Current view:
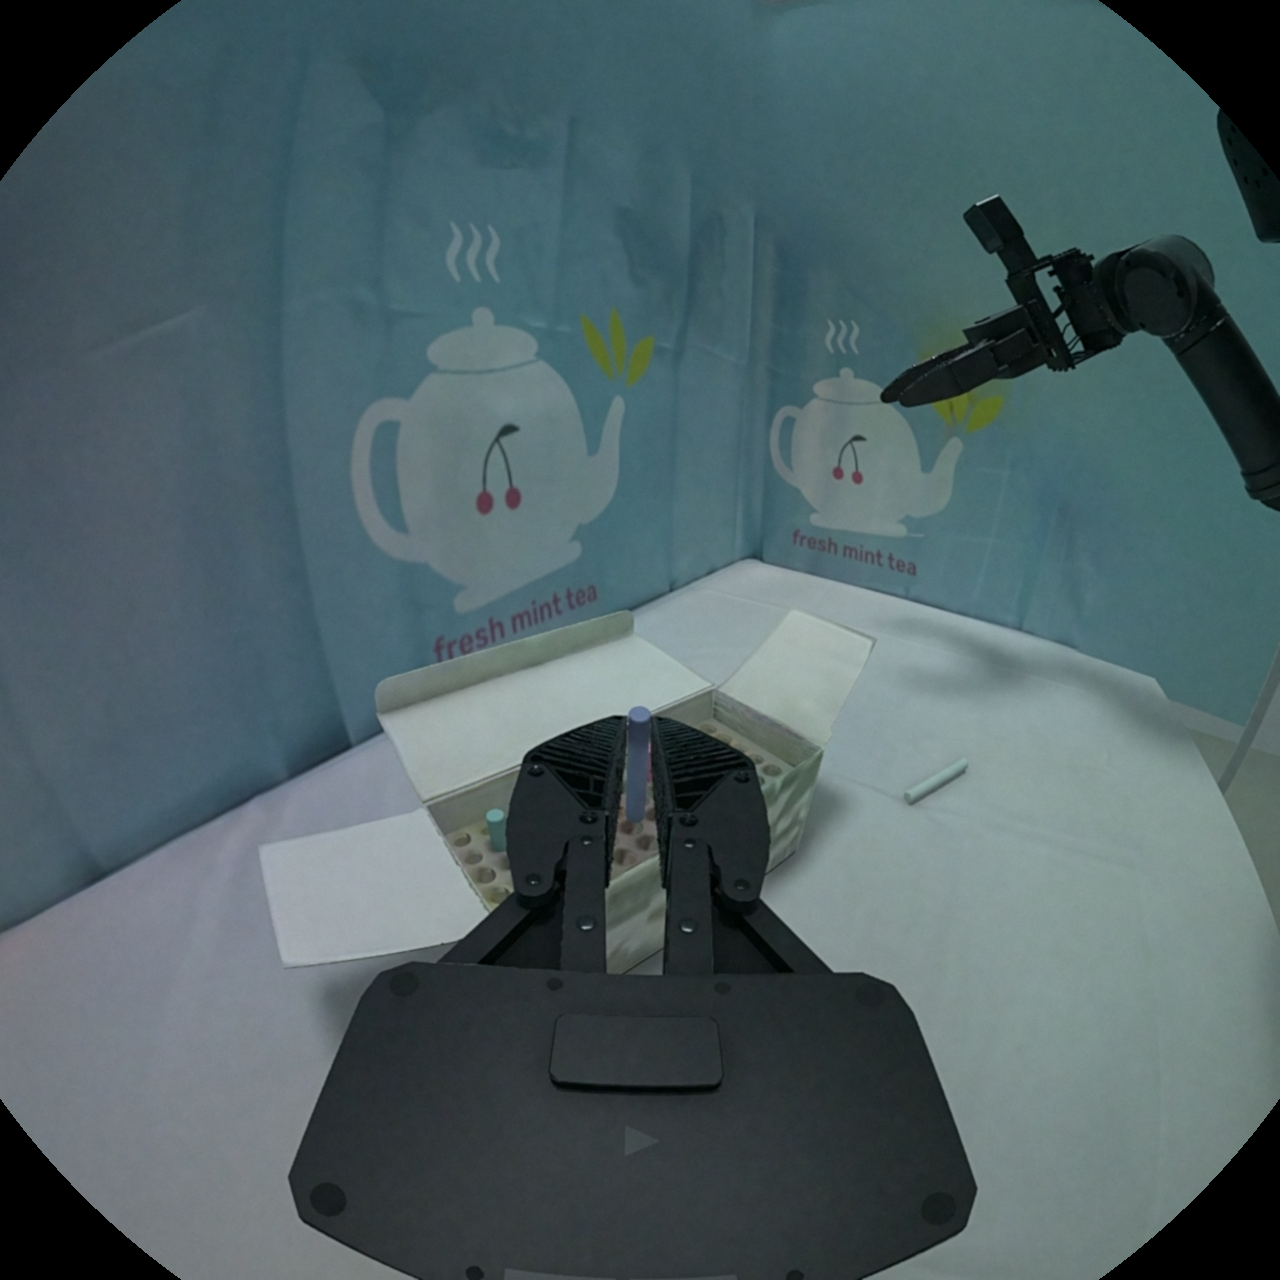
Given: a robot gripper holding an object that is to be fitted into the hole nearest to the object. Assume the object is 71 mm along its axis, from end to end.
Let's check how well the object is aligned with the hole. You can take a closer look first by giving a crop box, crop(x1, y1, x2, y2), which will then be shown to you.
crop(570, 730, 690, 850)
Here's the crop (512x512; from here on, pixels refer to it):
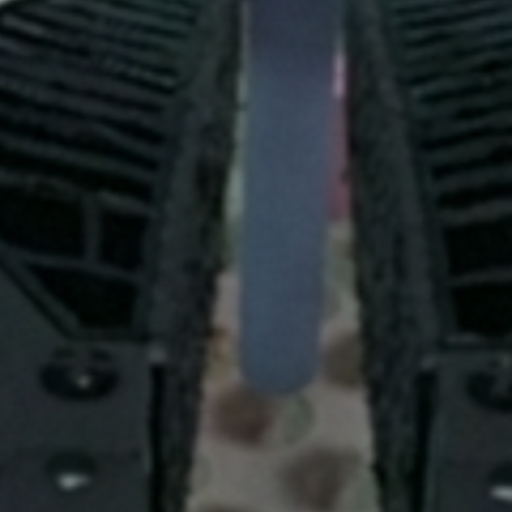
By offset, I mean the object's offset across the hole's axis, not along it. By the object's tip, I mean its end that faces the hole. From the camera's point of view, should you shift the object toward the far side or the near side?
The near side
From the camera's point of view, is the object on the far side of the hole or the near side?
The far side
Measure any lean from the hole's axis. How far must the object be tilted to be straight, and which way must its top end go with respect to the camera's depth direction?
17 degrees, top end away from the camera
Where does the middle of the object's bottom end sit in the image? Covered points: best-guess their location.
[278, 361]
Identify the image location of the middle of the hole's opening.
[274, 416]
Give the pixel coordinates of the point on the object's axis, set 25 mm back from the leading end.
[283, 234]
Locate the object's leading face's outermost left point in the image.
[237, 360]
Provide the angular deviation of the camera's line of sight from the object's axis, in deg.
30
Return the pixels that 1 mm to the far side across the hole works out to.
6.6
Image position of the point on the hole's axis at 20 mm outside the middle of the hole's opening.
[277, 276]
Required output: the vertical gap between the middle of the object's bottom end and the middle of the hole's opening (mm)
4.5
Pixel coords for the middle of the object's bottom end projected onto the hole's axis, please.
[275, 386]
